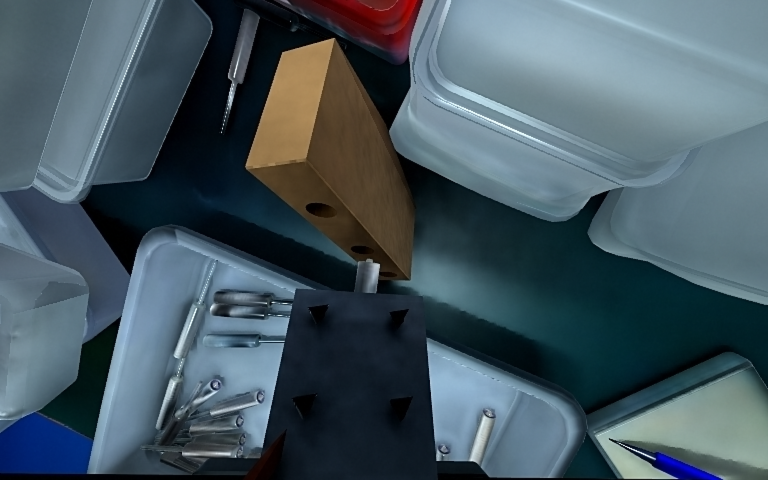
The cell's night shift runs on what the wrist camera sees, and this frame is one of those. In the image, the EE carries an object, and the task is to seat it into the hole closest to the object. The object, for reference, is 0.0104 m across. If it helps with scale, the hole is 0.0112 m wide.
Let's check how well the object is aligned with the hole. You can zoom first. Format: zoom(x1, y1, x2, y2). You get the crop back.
zoom(320, 220, 420, 320)
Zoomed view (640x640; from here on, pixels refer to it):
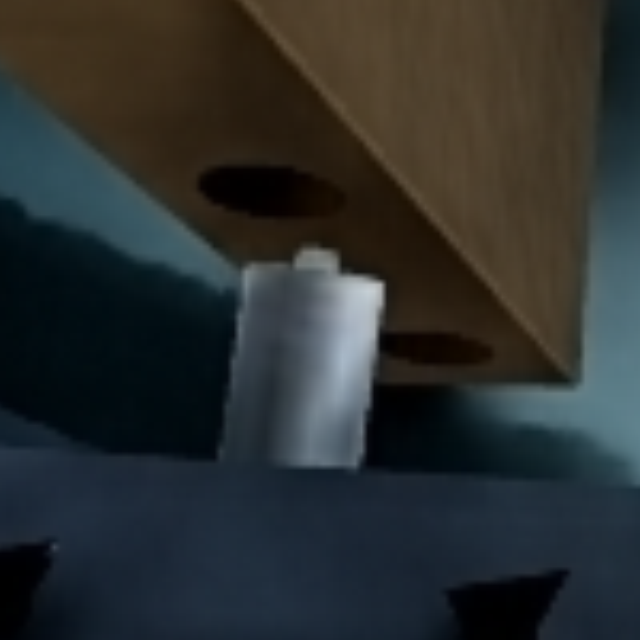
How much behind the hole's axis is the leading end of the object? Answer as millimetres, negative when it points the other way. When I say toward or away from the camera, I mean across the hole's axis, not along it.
4
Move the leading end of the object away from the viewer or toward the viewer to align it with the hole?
Toward
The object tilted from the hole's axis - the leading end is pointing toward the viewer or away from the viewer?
Toward
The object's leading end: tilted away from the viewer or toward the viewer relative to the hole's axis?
Toward
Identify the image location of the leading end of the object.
(318, 248)
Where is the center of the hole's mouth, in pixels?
(271, 192)
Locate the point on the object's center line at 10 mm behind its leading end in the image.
(300, 380)
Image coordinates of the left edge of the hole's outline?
(194, 183)
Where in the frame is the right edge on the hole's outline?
(347, 202)
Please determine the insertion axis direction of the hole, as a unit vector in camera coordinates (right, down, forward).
[0.10, -0.92, 0.38]
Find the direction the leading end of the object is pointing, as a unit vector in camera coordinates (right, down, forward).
[0.13, -0.98, 0.13]
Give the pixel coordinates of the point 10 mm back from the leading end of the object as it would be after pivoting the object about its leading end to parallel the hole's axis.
(303, 376)
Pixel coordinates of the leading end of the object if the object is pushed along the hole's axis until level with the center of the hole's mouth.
(322, 218)
